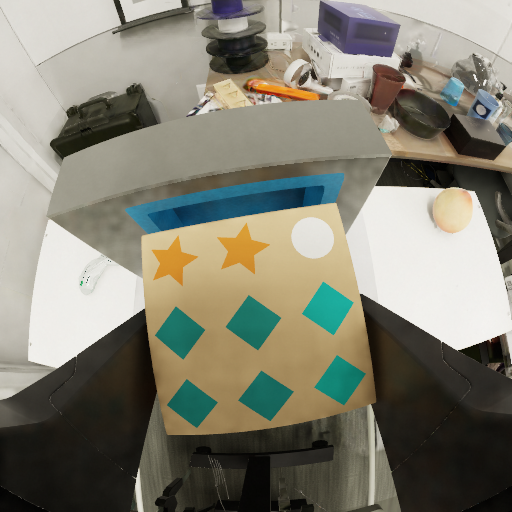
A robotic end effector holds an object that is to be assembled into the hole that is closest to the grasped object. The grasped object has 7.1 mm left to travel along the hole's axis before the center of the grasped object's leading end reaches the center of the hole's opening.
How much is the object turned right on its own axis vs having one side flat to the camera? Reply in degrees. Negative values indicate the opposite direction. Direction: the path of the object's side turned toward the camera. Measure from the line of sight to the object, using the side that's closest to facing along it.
-1

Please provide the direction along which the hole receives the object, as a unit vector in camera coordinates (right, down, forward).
[-0.14, -0.93, 0.35]

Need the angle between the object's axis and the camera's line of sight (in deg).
72 degrees

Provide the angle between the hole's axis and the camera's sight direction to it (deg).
65 degrees

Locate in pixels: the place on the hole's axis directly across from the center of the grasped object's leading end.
[245, 252]

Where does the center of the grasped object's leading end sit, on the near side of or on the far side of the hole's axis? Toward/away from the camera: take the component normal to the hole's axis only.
near side

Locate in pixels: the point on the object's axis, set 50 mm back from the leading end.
[265, 378]

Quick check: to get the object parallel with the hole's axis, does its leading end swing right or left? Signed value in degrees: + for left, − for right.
-1

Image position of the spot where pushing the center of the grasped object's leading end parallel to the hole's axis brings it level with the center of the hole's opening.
[242, 228]

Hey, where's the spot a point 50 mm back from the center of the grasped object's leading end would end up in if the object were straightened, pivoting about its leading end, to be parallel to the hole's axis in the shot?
[263, 380]

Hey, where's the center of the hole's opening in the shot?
[243, 236]

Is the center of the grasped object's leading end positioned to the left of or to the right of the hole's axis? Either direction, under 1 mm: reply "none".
none

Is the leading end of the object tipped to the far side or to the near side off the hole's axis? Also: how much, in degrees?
near side, 5 degrees

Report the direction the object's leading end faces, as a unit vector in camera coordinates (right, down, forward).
[-0.16, -0.95, 0.26]

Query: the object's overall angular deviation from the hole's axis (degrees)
5 degrees
